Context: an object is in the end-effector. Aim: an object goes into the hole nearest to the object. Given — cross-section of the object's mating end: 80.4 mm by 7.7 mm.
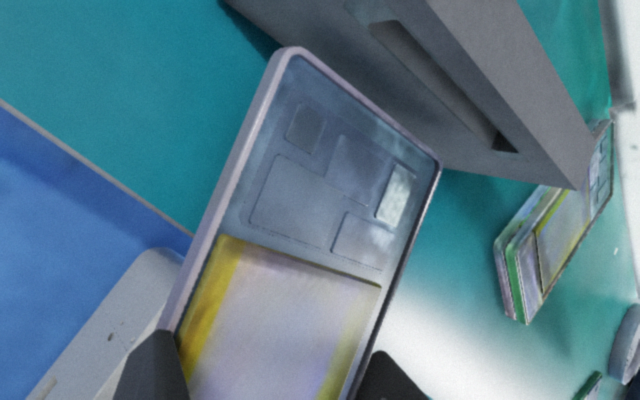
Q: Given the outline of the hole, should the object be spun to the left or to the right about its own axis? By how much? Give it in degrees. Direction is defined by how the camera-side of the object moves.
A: Right, 1 degree
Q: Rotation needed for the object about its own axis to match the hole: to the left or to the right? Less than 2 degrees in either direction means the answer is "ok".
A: ok
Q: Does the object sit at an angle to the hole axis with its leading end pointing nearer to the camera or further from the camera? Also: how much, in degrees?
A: Further, 1 degree
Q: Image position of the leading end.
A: (377, 111)
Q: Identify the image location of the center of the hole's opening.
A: (456, 100)
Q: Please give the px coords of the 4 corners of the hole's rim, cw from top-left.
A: (363, 24), (396, 19), (519, 153), (492, 150)
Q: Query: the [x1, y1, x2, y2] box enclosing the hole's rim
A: [363, 19, 519, 153]
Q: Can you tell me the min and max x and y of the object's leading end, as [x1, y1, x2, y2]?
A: [281, 40, 445, 159]
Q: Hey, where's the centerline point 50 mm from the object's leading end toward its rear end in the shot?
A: (318, 257)
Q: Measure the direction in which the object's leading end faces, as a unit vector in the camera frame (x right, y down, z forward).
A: [0.38, -0.92, 0.07]
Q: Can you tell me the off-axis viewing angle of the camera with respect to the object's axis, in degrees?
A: 72 degrees
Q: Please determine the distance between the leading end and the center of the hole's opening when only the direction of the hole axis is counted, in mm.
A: 12.3 mm
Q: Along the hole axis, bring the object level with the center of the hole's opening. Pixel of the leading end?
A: (391, 76)
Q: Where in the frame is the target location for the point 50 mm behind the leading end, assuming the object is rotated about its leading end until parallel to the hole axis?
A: (319, 257)
